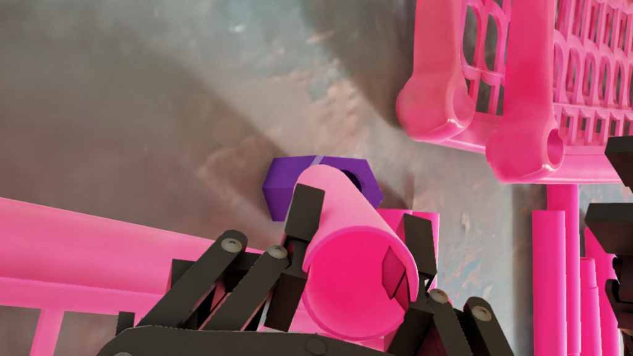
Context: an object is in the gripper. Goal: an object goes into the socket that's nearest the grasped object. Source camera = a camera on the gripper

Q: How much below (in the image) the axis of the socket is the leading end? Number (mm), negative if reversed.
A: -4.0

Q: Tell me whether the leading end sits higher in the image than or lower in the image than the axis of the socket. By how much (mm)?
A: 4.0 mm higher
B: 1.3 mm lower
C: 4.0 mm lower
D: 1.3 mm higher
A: A

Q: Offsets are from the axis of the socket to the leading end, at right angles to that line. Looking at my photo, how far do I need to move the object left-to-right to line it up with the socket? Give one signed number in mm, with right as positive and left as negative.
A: +13.4 mm

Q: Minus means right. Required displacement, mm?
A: -13.4 mm

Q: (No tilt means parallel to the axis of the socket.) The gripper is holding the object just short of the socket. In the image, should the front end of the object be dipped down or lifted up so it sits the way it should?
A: down

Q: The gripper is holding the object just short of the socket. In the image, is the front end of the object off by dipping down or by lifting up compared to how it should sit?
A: up

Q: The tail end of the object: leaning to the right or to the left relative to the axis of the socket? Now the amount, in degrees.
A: left, 4°
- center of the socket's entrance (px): (342, 194)
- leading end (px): (320, 189)
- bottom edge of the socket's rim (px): (342, 219)
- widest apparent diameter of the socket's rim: 50 px
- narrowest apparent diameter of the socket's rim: 49 px
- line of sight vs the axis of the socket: 9°
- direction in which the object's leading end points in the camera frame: [-0.04, -0.11, 0.99]

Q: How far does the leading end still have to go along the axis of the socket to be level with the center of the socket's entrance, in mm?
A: Unclear from nearly end-on: probably 5 to 40 mm. A look from the side would settle it.
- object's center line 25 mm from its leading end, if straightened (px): (327, 193)
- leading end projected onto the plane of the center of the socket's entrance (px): (315, 186)
